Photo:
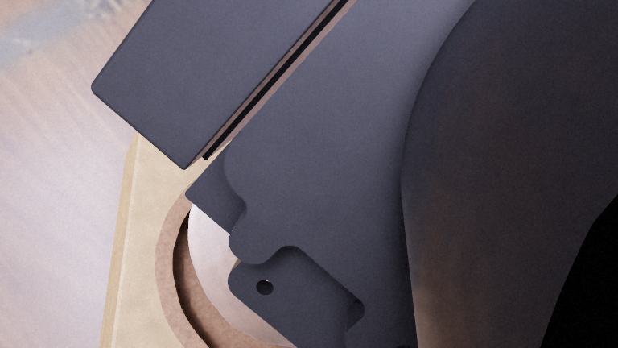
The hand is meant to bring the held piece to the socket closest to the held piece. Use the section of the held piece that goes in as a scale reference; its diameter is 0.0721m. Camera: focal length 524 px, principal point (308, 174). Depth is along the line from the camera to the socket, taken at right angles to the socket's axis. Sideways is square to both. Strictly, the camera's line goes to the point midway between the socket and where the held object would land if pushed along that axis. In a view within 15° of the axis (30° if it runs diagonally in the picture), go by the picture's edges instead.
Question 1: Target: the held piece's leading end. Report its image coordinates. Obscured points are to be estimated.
(283, 243)

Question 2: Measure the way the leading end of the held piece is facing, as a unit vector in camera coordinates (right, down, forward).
[-0.52, 0.41, 0.75]

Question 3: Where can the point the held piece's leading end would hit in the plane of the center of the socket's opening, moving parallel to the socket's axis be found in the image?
(263, 255)

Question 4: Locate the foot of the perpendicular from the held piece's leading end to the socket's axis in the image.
(291, 254)

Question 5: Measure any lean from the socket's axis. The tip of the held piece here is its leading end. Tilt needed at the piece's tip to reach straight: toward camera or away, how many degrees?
Away, 6°

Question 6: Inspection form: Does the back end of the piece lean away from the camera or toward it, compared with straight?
The back end leans 6° away from the camera.

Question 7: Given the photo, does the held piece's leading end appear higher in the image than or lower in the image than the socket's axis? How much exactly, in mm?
higher, 4.8 mm
